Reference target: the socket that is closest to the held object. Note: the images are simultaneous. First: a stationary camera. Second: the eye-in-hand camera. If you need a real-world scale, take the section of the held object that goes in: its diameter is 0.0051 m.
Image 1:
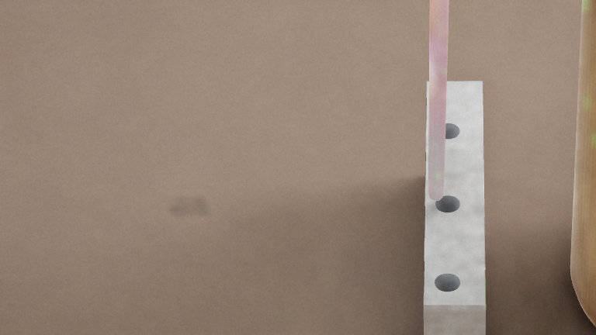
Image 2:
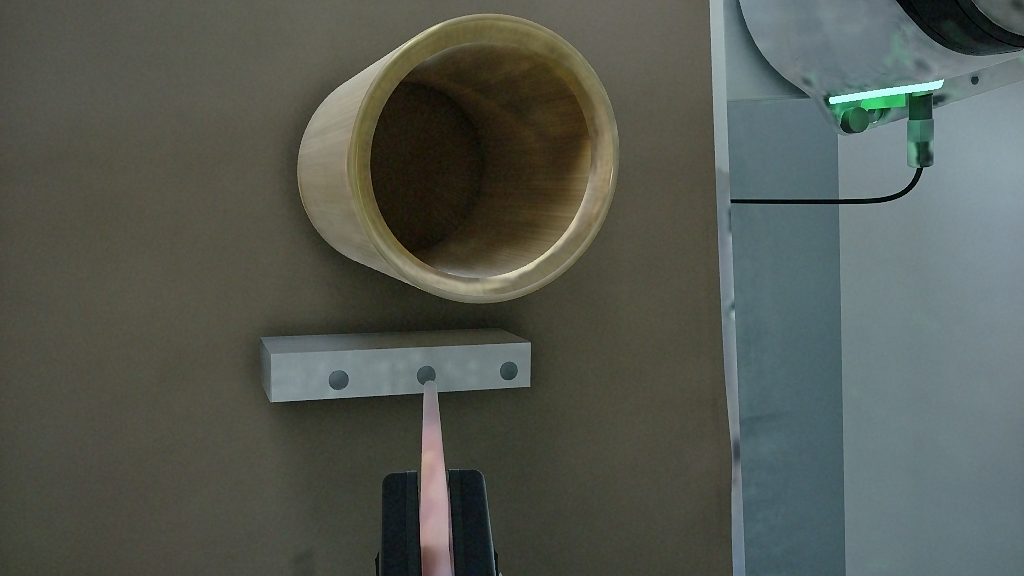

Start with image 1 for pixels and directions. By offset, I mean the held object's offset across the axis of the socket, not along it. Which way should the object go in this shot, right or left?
It should go right.

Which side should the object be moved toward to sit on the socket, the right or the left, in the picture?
right

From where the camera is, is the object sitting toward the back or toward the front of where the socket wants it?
front

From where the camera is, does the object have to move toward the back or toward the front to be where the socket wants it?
back

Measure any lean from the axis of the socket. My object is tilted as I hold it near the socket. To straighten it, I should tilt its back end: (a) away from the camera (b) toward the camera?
b

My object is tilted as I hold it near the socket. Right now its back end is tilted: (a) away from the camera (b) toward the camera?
a

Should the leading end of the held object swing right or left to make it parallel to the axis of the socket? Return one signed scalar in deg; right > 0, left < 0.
1

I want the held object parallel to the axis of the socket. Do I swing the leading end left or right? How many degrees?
1° right
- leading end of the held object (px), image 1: (435, 198)
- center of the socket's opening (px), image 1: (447, 204)
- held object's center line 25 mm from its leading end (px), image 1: (437, 125)
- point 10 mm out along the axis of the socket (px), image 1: (447, 179)
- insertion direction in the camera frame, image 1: [0.05, 0.74, 0.68]
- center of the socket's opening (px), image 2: (426, 375)
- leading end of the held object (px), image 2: (430, 385)
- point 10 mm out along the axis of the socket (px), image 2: (432, 380)
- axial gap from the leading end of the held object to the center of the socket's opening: 3 mm
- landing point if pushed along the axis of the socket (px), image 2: (428, 384)
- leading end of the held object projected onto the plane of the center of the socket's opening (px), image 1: (436, 205)

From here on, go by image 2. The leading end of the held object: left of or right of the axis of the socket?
right

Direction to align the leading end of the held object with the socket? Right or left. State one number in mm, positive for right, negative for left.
-1

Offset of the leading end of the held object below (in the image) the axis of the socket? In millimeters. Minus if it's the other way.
4

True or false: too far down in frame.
True
